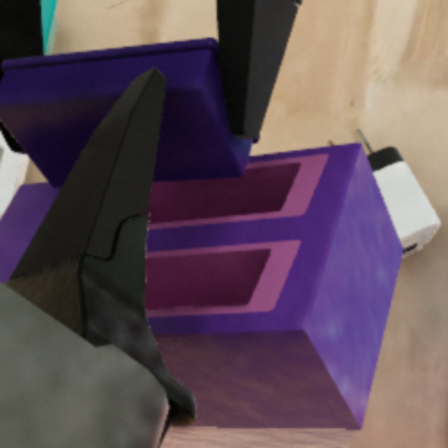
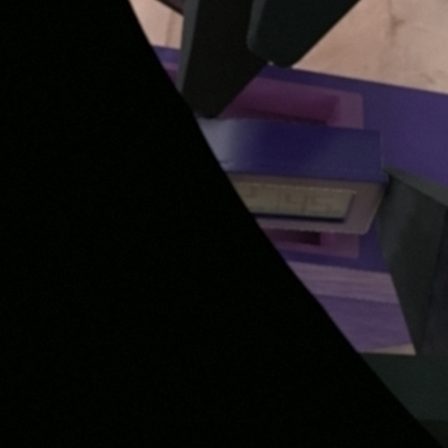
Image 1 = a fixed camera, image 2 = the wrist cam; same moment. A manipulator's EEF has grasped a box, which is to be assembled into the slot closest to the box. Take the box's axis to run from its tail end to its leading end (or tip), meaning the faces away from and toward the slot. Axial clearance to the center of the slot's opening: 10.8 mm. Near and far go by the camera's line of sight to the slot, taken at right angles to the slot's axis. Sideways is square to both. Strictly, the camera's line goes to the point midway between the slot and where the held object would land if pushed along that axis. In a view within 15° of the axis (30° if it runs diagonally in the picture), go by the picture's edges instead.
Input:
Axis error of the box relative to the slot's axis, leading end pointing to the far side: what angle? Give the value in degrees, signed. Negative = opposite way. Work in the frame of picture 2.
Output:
-5

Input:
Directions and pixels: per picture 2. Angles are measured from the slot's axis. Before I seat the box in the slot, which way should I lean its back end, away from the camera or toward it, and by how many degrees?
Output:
Toward the camera, by 5 degrees.

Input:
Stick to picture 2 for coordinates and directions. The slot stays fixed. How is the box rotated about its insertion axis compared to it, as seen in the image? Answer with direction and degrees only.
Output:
counterclockwise 2 degrees

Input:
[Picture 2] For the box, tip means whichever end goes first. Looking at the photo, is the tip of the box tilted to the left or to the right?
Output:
To the right.

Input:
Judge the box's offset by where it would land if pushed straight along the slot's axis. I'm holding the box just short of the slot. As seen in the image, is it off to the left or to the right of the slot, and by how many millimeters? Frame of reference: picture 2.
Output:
To the right, 6.8 mm

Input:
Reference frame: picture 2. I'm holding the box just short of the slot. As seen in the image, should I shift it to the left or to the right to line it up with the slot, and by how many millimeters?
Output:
To the left, 6.8 mm
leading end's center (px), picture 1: (154, 165)
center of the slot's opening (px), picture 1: (192, 196)
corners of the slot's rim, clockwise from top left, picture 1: (111, 184), (301, 162), (285, 210), (89, 229)
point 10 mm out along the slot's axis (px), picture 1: (175, 169)
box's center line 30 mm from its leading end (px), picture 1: (100, 78)
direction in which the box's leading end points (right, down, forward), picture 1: [0.26, 0.50, 0.83]
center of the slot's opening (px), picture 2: (233, 203)
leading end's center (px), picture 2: (260, 201)
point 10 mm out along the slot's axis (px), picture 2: (237, 193)
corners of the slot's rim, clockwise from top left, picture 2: (132, 159), (337, 188), (334, 248), (119, 220)
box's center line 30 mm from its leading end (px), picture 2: (265, 150)
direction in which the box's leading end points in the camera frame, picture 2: [-0.10, 0.55, 0.83]
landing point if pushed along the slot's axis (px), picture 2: (255, 212)
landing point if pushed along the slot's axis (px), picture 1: (173, 194)

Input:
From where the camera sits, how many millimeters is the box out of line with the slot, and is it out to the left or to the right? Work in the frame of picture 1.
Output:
4.1 mm, to the left

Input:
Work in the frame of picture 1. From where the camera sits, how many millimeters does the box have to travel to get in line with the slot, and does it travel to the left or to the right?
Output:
4.1 mm, to the right
